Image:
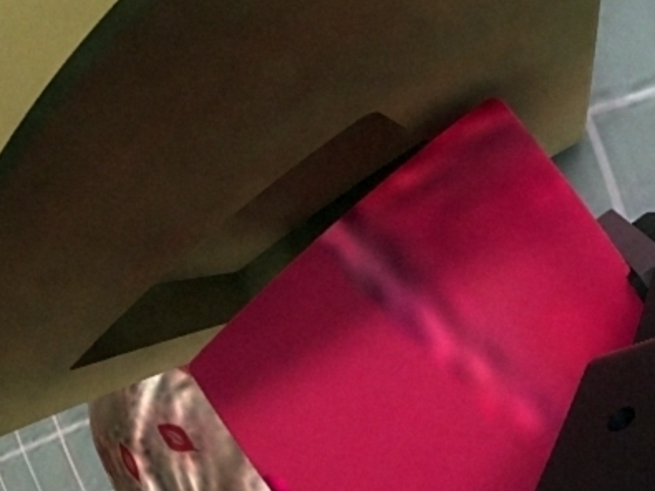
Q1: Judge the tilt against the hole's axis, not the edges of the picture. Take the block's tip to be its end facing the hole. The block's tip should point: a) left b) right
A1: b
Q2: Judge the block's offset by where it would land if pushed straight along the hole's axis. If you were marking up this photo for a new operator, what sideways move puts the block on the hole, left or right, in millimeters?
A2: Left, 18.4 mm
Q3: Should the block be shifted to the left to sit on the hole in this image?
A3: Yes
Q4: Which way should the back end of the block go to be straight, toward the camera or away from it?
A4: Away from the camera, by 4°.
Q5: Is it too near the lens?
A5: No
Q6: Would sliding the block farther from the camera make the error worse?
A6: Yes
